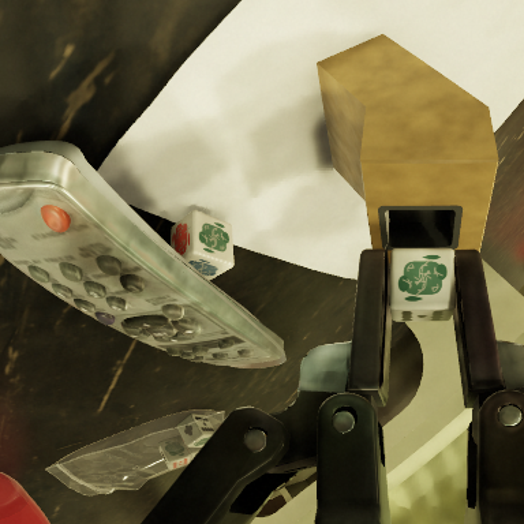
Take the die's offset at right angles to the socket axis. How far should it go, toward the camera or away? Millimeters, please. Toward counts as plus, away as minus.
-6.0 mm
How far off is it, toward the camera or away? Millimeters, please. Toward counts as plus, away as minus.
+6.0 mm
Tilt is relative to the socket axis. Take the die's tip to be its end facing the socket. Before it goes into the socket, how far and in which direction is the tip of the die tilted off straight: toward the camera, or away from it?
11° toward the camera
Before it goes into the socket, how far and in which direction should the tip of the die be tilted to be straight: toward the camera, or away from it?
11° away from the camera
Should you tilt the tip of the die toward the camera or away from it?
away
